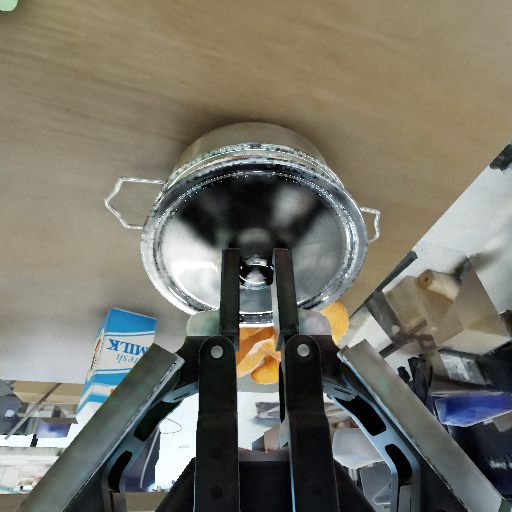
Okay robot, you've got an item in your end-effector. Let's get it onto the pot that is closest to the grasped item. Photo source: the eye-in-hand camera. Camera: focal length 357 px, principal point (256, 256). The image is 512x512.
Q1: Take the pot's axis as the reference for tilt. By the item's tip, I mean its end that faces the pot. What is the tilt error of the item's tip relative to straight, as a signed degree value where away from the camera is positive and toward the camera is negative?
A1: +8°
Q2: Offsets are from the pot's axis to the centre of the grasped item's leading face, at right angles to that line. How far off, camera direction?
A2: 10.3 mm too close to the camera.
